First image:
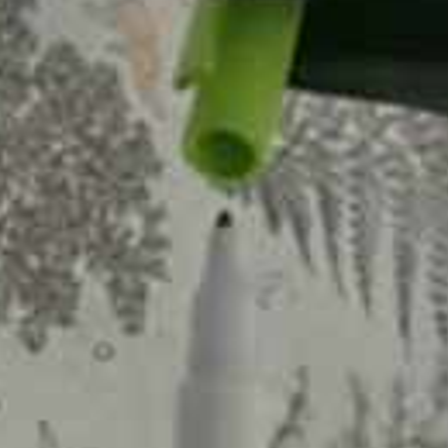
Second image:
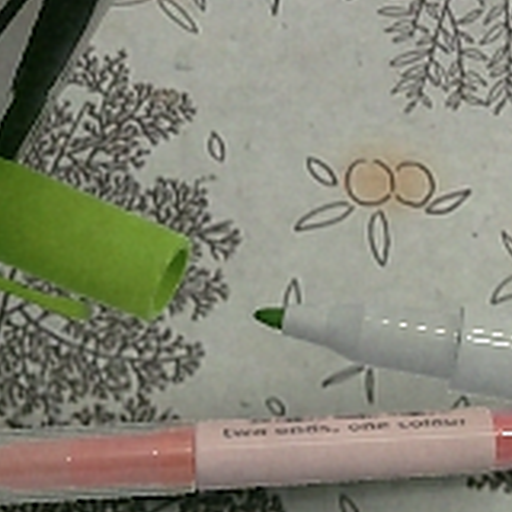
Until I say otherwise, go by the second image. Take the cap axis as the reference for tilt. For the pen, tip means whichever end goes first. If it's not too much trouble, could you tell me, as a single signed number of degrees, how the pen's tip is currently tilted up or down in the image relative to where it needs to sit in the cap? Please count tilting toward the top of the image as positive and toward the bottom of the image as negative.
-13.5°
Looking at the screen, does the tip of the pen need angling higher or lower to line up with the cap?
Higher
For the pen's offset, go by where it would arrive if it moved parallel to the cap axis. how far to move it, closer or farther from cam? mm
farther, 3 mm
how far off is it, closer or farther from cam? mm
closer, 3 mm
